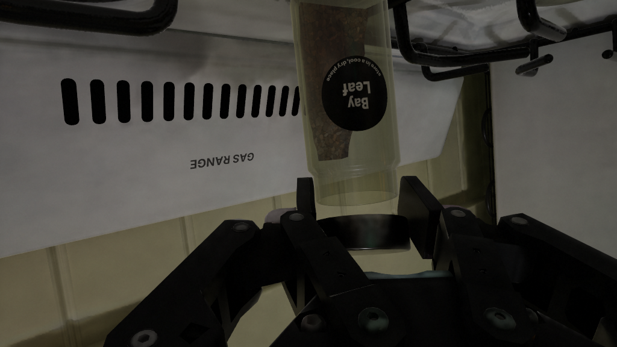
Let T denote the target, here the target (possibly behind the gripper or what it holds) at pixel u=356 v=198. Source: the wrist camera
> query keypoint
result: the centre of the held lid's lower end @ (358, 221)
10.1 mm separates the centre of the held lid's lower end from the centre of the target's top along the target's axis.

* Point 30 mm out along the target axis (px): (362, 260)
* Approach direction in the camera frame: [-0.11, -0.99, -0.10]
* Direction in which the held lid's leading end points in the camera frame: [-0.04, -0.96, 0.27]
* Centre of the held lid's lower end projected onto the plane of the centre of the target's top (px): (356, 199)

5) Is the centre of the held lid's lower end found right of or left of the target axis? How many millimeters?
Left, 0.4 mm

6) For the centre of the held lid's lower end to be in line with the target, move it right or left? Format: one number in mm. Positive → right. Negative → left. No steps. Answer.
0.4

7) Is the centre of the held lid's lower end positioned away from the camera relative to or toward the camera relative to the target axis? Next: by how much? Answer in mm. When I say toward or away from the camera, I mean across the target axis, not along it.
Hard to tell from this view: probably between 8.0 mm toward and 4.0 mm away. I'd look again from closer, or from another side.

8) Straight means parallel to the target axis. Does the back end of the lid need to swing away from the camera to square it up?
Yes
